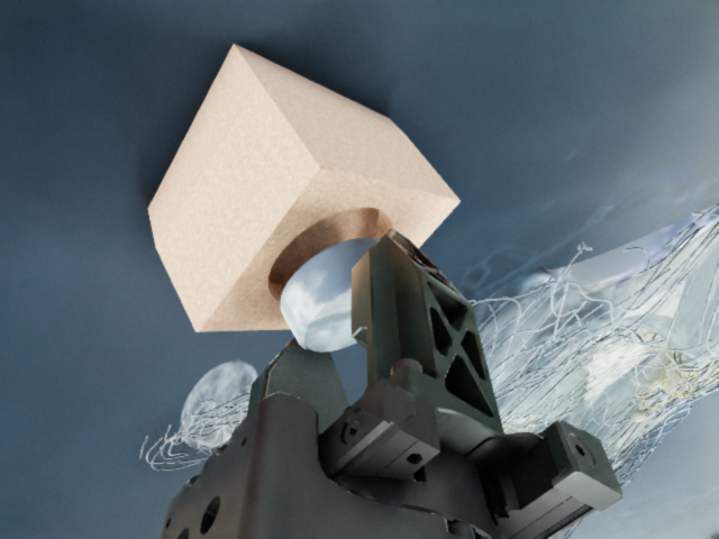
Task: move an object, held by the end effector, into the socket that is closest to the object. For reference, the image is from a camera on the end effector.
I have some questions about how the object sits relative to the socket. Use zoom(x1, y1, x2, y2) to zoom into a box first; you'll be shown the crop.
zoom(230, 170, 430, 370)
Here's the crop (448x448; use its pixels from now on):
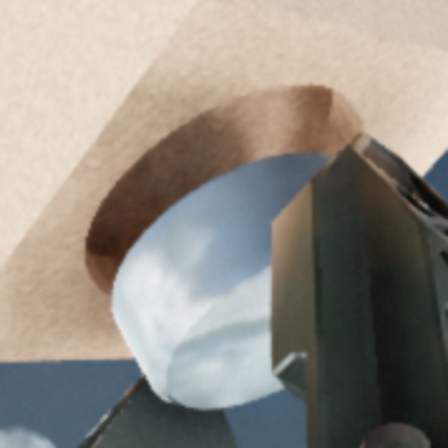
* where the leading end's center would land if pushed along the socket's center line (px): (225, 229)
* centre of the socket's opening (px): (228, 200)
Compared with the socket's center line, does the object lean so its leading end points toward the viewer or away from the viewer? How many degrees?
0°
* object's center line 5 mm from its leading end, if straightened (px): (256, 276)
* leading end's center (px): (237, 247)
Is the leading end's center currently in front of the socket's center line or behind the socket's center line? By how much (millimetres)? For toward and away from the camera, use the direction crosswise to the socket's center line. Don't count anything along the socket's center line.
6 mm behind
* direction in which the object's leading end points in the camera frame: [-0.48, -0.74, 0.48]
